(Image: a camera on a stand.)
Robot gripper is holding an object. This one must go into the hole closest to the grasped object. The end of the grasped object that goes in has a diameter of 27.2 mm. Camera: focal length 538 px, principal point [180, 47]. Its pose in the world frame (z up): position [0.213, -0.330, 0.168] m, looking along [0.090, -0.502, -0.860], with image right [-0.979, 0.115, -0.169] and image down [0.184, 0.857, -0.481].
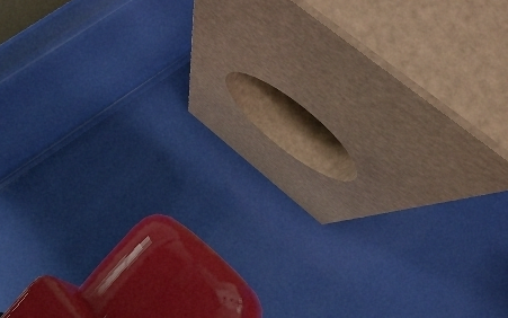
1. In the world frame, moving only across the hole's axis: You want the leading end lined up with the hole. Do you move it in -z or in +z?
-z

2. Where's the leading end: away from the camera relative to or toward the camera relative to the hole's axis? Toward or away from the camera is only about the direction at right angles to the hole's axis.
Toward

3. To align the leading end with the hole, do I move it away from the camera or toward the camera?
Away

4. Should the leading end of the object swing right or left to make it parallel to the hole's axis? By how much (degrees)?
0°

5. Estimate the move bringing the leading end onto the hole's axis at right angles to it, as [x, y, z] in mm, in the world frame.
[3.4, -3.8, -5.7]

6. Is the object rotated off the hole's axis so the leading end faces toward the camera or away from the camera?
Away

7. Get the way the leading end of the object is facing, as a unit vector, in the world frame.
[-0.74, -0.67, -0.03]

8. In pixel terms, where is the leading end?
[213, 253]

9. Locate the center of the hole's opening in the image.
[286, 127]

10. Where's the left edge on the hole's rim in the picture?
[225, 77]

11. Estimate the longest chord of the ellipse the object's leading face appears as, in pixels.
142

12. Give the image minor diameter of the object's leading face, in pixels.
9

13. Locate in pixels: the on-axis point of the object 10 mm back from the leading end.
[175, 302]

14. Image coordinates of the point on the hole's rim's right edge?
[353, 180]

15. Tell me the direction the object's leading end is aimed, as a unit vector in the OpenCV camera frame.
[0.65, -0.70, 0.29]

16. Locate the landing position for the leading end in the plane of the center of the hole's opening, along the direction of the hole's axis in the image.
[309, 132]

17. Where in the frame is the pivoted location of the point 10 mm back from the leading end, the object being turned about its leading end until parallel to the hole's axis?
[175, 301]
